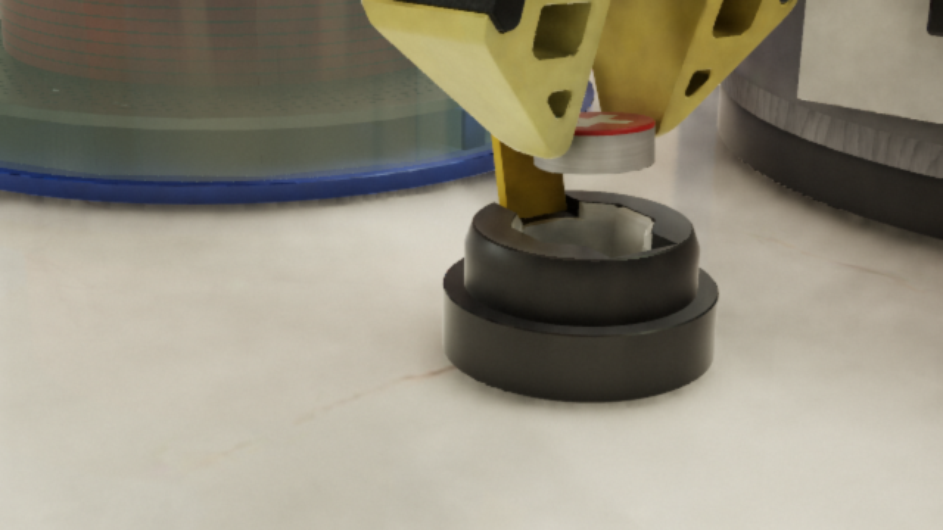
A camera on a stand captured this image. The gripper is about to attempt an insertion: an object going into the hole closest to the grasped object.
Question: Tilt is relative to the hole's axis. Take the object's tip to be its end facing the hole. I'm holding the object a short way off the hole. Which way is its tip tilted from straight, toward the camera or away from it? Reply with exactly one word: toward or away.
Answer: toward
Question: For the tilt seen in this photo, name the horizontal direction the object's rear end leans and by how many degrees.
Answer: Left, 3°
